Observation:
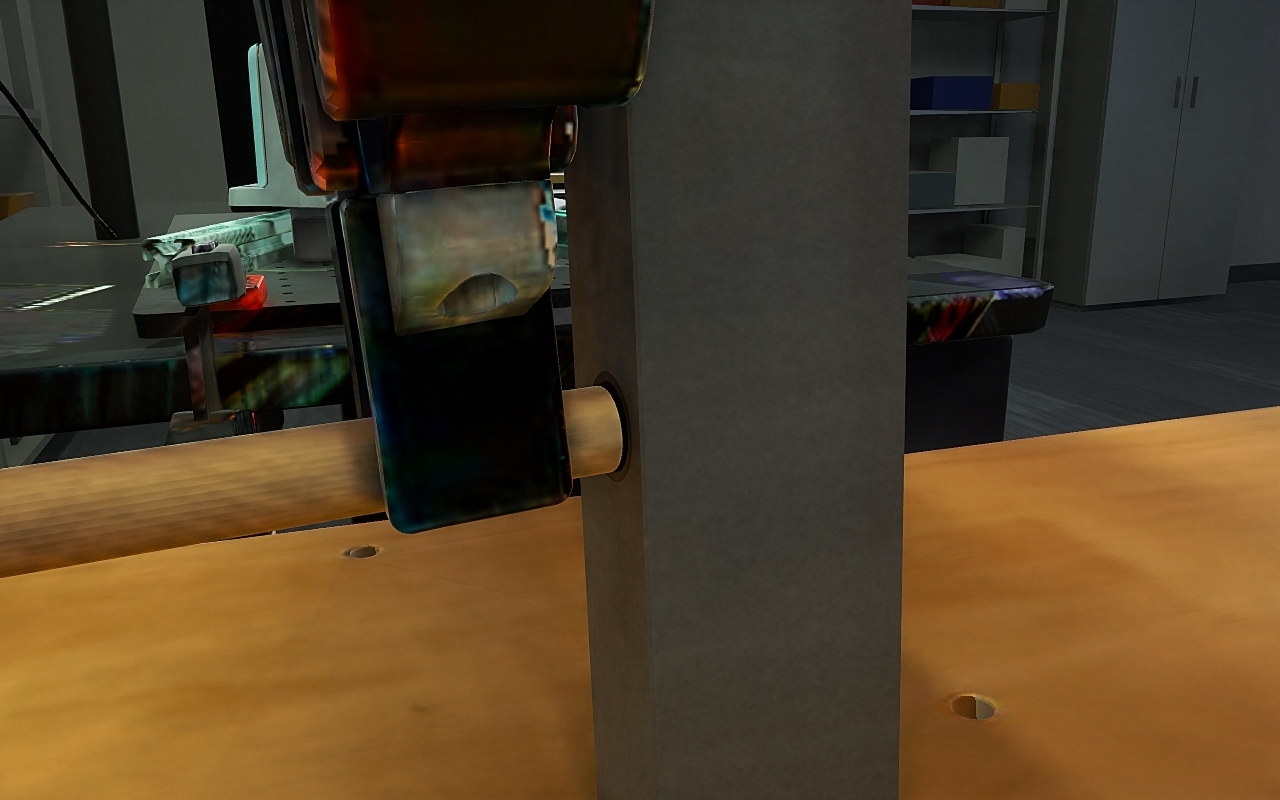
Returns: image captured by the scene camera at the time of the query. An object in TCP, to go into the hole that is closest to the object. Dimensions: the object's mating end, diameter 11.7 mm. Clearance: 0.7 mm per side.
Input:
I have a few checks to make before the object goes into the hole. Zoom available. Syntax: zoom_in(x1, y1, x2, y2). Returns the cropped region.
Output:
zoom_in(560, 360, 730, 530)
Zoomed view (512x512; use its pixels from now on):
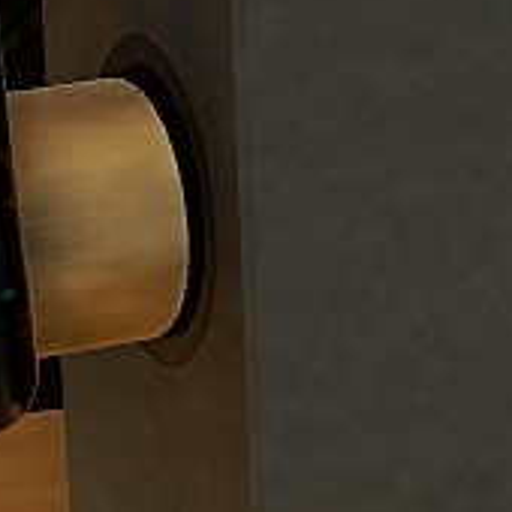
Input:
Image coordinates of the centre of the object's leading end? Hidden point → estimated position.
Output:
(146, 205)
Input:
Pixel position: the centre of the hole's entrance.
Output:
(150, 201)
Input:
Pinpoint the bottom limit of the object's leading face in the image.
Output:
(166, 335)
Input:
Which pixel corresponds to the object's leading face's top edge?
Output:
(126, 76)
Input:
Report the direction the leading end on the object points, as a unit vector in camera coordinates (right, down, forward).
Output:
[0.92, -0.14, 0.36]
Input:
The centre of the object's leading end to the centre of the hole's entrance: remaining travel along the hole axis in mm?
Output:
2.6 mm
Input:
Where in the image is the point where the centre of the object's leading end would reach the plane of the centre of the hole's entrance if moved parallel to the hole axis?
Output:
(200, 198)
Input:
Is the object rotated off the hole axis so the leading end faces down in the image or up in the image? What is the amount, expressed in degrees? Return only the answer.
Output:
1 degree up
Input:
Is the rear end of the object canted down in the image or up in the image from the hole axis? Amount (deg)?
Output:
1 degree down
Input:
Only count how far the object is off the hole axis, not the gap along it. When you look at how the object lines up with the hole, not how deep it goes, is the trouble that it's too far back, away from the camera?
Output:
No
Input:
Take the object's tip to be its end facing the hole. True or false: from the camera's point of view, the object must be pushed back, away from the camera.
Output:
True
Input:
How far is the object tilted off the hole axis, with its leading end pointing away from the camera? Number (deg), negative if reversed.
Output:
-2
